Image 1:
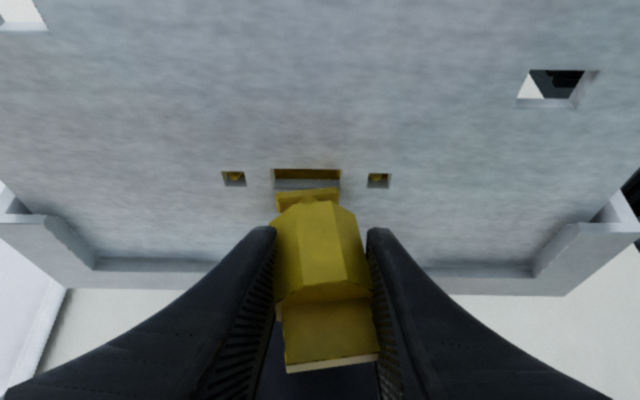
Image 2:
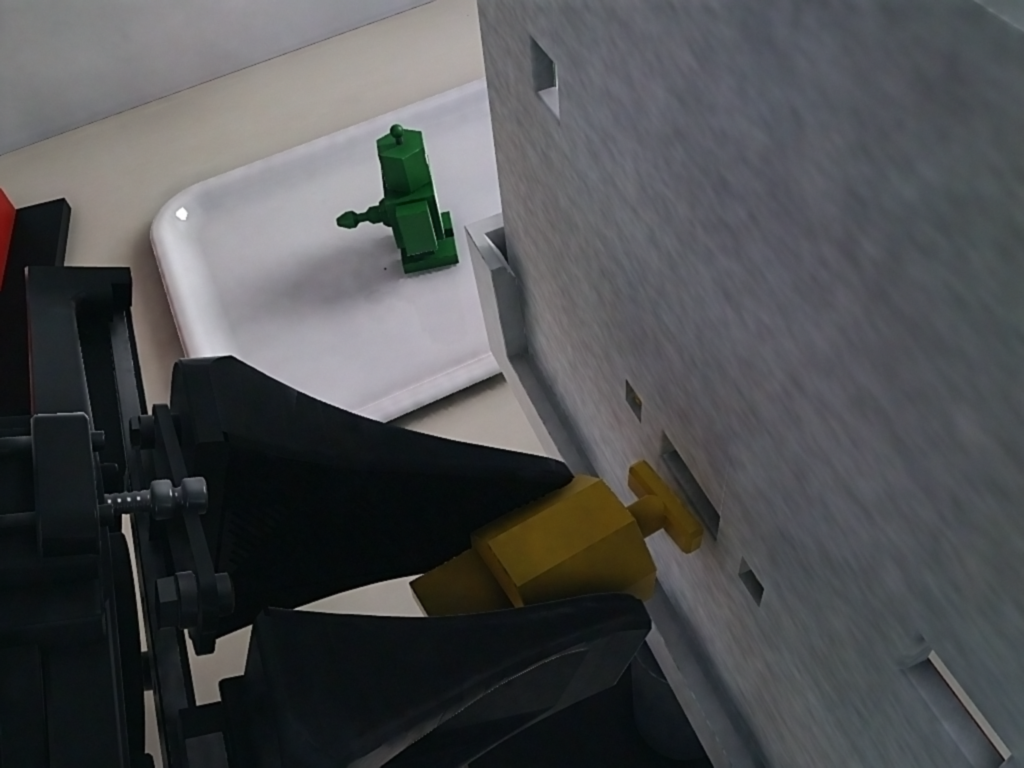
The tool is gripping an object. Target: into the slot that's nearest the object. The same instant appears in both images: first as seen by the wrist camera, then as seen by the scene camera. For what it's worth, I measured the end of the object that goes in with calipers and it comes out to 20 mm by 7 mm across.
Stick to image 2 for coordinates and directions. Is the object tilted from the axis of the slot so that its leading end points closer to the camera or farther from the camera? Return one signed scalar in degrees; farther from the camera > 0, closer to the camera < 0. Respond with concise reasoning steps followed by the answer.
If it were straight, the object would be seen about 73° from end-on
It's seen about 67° from end-on
Its tail end leans 73 - 67 = 6° closer to the camera, so its leading end points farther from the camera
So: 6

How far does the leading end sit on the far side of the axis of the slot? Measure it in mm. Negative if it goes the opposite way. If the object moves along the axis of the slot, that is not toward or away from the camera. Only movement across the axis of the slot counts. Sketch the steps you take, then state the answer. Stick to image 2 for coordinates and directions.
Image 2: leading end at (673, 500), slot at (687, 484)
Image 1: leading end at (306, 194), slot at (306, 180)
Let g be the gap along the axis, d the offset away from image 2's camera, and s the offset downward in image 2
s ≈ 2.0 mm
In image 2 it looks 3.8 mm out along the axis: 0.95 g + 0.31 d = 3.8
In image 1 it looks 0.4 mm across the axis (right is positive): -0.43 d + 0.9 s = 0.4
Solving: g = 2.9 mm, d = 3.3 mm
So: 3.3

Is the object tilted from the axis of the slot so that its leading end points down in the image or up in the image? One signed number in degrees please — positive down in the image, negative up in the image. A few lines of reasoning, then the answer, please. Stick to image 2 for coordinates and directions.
Leading end at (673, 500)
30 mm back along its center line: (544, 575)
If it were straight, that would be at (532, 557)
The difference has a component of 20.6 px down in the image
At about 5.4 px/mm, that's 20.6 / 5.4 = 3.8 mm
Its tail end leans asin(3.8 / 30) = 7° that way, so its leading end points up in the image
So: -7

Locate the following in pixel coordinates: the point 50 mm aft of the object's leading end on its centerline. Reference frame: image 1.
(331, 352)

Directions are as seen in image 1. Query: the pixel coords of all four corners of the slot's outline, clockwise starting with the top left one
(271, 170), (340, 171), (339, 189), (273, 188)

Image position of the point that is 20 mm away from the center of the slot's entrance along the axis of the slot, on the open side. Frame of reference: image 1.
(303, 232)

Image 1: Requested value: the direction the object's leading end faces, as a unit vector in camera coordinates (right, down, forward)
[-0.14, -0.75, 0.64]

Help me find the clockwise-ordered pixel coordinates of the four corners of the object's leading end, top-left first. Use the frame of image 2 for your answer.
(644, 455), (707, 528), (703, 547), (642, 475)

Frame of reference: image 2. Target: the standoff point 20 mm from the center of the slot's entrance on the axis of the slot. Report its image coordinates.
(593, 521)

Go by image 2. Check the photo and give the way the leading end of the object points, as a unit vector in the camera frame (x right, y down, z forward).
[0.86, -0.43, 0.30]

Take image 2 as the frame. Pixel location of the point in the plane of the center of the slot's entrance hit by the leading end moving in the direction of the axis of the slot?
(686, 495)

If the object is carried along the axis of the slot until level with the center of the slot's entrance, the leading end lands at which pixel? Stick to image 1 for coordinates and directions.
(307, 188)

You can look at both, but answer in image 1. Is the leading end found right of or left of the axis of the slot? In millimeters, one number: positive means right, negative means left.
0.4
